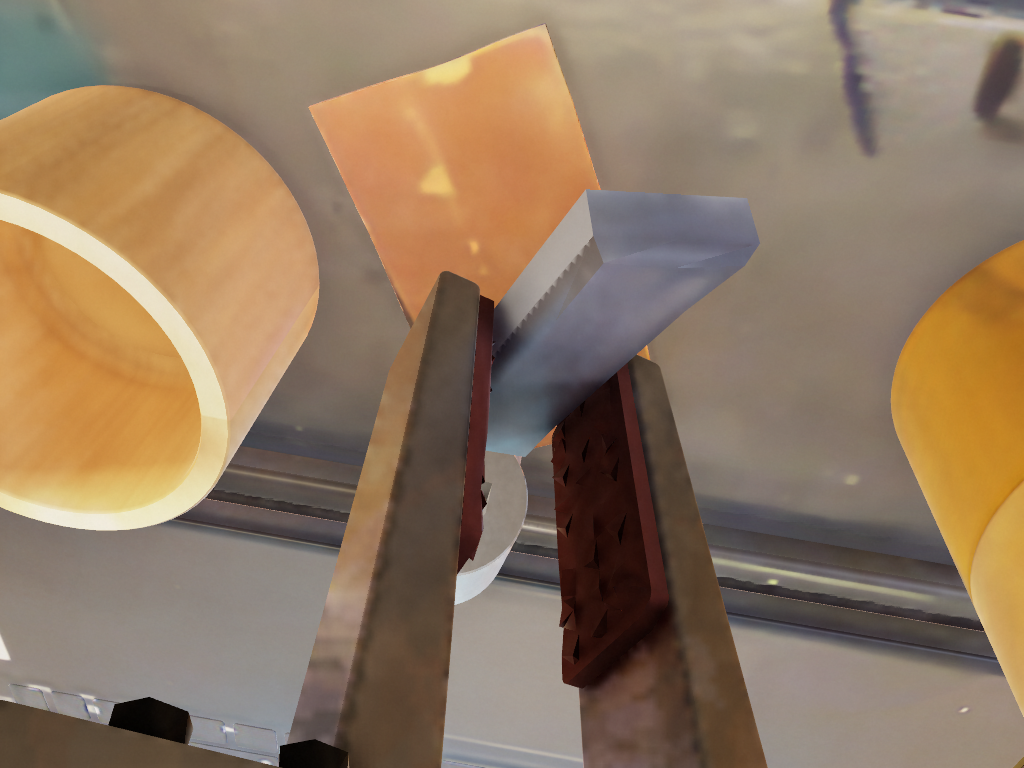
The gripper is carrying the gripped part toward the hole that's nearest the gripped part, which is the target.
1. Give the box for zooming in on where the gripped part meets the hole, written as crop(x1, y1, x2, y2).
crop(320, 200, 860, 740)
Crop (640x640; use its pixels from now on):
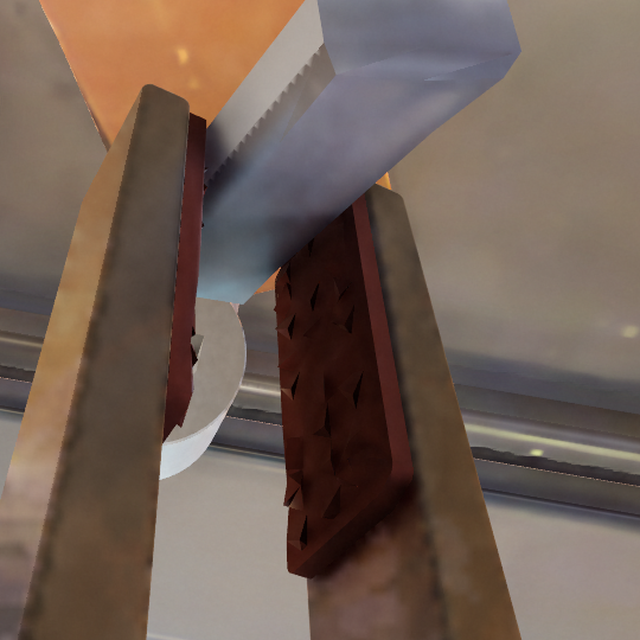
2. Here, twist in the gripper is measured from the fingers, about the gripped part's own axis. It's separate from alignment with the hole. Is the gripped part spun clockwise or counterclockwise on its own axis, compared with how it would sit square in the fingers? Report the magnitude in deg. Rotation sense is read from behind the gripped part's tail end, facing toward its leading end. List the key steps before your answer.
Across its leading end, its midline runs from (124, 265) to (245, 282)
Square in the fingers, that would run from (126, 250) to (244, 296)
So it's rolled about 15° counterclockwise
So: Counterclockwise, 15°
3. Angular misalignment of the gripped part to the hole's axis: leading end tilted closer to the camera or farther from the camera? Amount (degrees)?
Closer, 8°
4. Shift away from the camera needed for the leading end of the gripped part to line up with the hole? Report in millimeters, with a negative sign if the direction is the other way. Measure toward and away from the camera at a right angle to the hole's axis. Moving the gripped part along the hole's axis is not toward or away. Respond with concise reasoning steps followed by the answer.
Leading end at (186, 274), hole at (150, 348)
Gap along the axis ≈ 54.9 mm
Pushed straight in, it lands at (158, 388)
Its miss has a component of 37.7 px closer to the camera
Scale that way ≈ 5.41 px/mm
Offset = 37.7 / 5.41 = 7.0 mm
So: 7.0
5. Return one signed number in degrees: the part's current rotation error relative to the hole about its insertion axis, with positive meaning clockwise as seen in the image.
-15
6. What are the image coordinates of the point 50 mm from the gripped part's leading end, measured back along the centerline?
(422, 26)
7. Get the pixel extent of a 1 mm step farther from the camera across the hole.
5.3
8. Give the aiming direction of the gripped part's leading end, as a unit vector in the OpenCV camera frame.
[-0.43, 0.46, 0.77]
